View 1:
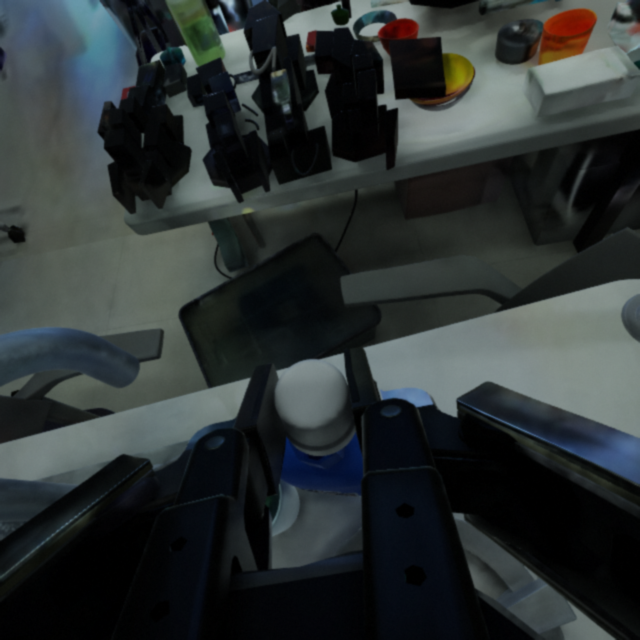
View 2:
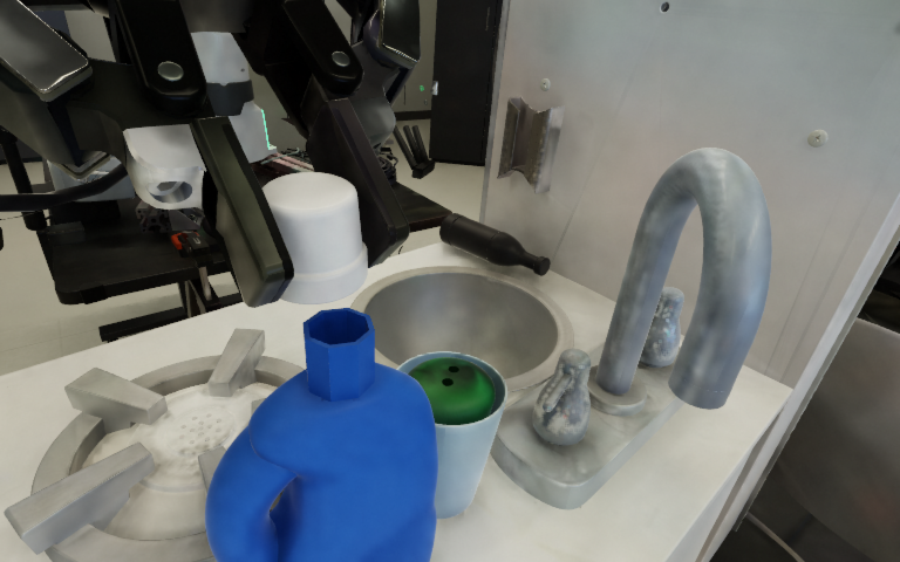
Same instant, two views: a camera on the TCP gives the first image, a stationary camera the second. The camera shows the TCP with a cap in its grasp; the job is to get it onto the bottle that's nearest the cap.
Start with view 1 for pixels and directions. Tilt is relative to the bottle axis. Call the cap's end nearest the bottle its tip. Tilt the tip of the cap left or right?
Right

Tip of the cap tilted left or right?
Left

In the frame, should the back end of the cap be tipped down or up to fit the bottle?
down

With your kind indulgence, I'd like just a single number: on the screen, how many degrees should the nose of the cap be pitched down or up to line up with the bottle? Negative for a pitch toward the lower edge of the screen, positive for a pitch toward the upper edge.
+6°

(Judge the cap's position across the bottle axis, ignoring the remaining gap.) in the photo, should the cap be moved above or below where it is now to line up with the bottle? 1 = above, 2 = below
2

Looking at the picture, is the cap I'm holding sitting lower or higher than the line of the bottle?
higher

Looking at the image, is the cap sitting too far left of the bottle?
No

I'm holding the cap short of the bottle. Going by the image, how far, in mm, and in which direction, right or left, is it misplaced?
6.3 mm, right
